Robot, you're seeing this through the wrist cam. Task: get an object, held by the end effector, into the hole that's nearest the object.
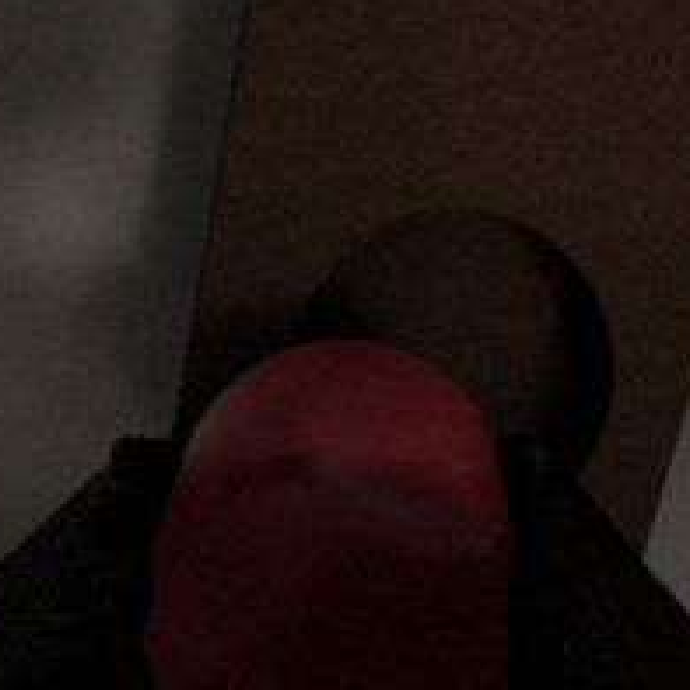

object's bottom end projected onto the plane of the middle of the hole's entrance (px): (341, 454)
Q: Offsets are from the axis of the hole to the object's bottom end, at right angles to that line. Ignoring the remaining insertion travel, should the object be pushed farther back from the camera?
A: No.
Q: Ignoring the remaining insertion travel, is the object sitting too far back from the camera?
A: Yes.
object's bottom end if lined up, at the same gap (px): (453, 463)
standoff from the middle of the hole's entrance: 10.0 mm
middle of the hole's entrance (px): (447, 394)
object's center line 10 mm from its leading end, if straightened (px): (331, 620)
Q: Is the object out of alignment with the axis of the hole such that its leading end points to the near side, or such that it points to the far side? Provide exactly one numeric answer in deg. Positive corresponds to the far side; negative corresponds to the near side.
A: 1
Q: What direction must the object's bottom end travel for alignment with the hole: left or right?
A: right
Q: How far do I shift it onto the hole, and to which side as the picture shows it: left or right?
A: 9.7 mm to the right
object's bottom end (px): (337, 528)
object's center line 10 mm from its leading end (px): (330, 618)
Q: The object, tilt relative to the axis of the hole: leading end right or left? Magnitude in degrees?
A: right, 1°
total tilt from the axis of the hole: 1°
